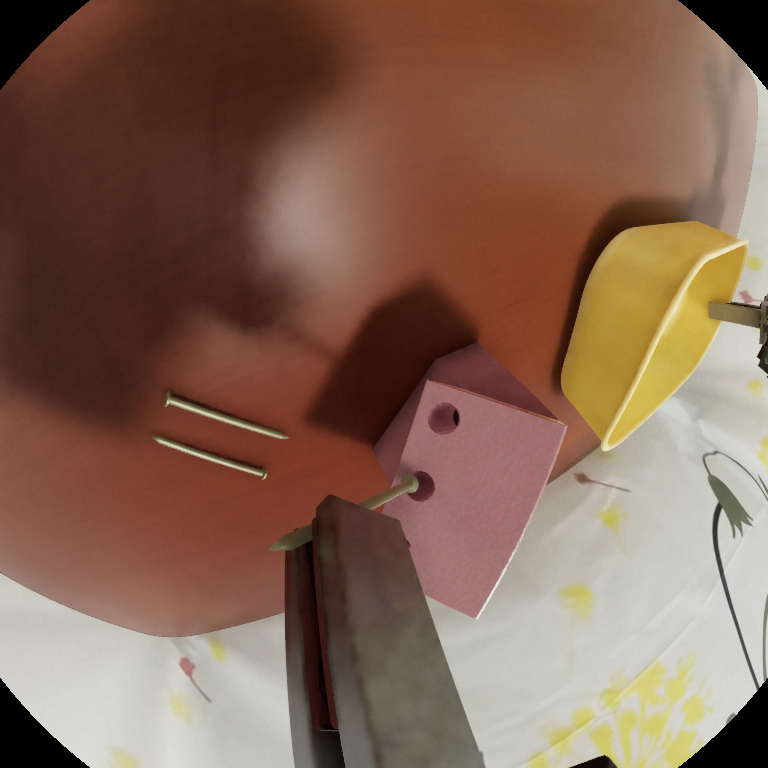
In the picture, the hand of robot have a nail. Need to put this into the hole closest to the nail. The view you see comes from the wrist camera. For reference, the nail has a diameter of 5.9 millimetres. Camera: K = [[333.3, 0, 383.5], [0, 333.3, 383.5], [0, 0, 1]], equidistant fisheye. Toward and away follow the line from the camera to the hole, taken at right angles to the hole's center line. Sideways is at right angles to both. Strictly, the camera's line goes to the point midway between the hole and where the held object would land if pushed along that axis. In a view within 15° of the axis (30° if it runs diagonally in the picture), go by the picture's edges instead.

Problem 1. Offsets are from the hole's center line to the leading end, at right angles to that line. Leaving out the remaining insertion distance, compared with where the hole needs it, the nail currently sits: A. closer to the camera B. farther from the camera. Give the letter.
B
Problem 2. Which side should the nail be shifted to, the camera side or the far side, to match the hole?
The camera side, 2.0 mm.
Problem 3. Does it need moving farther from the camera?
No.
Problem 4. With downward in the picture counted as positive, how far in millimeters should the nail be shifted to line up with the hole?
+2.2 mm
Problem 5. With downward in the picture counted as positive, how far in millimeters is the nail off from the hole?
-2.2 mm
